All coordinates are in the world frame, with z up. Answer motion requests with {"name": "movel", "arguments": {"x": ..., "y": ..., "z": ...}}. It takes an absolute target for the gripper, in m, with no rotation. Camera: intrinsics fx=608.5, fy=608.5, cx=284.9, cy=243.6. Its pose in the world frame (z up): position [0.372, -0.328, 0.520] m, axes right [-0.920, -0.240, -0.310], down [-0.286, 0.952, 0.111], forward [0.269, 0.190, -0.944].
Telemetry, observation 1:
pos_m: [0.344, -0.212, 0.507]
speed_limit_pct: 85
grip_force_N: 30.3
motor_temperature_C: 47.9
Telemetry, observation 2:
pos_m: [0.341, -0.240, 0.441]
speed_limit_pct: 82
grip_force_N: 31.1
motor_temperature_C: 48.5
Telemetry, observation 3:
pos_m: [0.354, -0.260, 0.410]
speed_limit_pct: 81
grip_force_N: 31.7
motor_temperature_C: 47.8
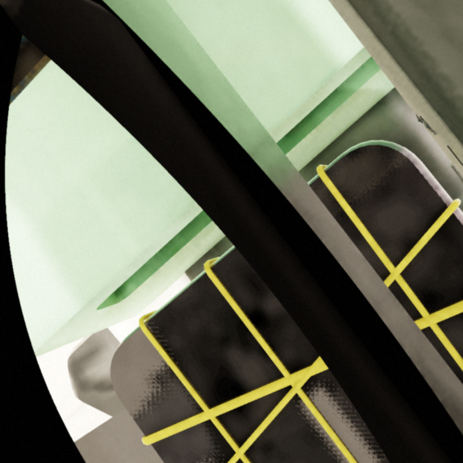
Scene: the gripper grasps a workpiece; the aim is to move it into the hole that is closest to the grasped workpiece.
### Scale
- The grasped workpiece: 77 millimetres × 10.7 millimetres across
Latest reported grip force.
31.7 N
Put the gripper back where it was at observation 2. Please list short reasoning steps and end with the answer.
Now at [0.354, -0.260, 0.410]
Move by [-0.013, 0.020, 0.031]
x: 0.354 - 0.013 = 0.341
y: -0.260 + 0.020 = -0.240
z: 0.410 + 0.031 = 0.441
=> {"name": "movel", "arguments": {"x": 0.341, "y": -0.240, "z": 0.441}}
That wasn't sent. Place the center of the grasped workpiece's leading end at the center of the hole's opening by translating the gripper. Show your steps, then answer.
Now at [0.354, -0.260, 0.410]
Move by [0.002, -0.011, -0.003]
x: 0.354 + 0.002 = 0.356
y: -0.260 - 0.011 = -0.271
z: 0.410 - 0.003 = 0.407
=> {"name": "movel", "arguments": {"x": 0.356, "y": -0.271, "z": 0.407}}
